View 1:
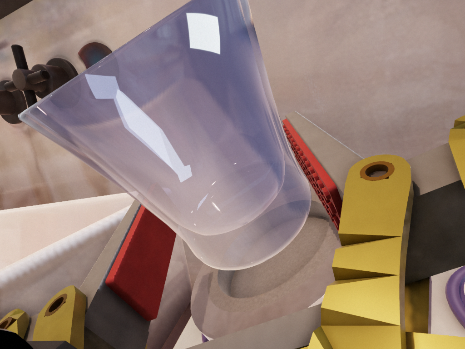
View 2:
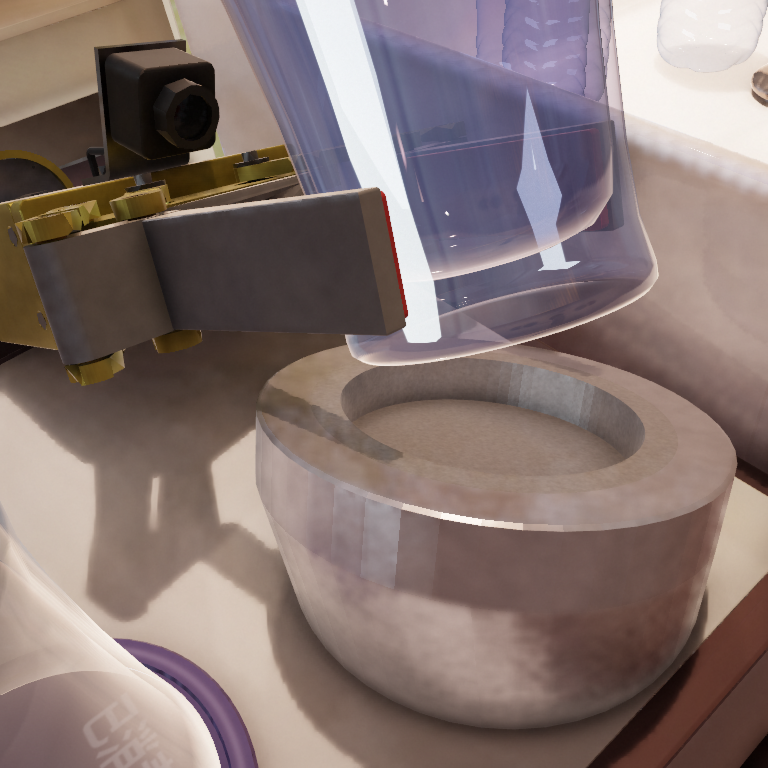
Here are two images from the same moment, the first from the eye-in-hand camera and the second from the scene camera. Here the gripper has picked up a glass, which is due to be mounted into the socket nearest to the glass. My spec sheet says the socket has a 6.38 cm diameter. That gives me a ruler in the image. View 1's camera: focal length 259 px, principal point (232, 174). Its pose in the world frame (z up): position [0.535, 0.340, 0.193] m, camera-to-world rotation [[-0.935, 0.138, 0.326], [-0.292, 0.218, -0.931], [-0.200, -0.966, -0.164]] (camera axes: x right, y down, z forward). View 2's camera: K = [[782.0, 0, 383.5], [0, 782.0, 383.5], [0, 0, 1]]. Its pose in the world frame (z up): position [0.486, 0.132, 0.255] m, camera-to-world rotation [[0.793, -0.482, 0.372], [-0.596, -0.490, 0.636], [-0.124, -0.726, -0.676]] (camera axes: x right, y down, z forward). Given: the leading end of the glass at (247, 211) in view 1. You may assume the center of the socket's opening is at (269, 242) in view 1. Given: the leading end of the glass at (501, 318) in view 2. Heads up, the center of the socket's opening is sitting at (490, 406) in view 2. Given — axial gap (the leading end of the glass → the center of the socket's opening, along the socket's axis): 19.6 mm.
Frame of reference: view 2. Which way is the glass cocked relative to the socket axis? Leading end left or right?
Right

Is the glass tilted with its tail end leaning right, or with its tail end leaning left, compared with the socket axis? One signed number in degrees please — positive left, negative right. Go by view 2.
+21

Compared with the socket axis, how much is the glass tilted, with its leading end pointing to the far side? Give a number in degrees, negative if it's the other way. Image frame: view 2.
-4

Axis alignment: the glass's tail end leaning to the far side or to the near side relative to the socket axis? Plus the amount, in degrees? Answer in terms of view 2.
Far side, 4°

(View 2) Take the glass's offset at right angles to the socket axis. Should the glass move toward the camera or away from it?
away

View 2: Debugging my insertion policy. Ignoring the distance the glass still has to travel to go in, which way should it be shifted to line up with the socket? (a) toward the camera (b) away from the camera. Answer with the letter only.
b
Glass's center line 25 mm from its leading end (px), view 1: (222, 174)
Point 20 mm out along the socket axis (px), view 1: (245, 211)
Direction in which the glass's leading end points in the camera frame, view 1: [0.46, 0.70, 0.55]
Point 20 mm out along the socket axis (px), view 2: (501, 315)
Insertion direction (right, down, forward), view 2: [-0.07, 0.93, 0.35]
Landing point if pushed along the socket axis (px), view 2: (490, 407)
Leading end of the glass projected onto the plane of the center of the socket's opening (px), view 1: (270, 240)

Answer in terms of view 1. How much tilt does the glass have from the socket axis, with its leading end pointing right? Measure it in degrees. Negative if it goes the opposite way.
-2
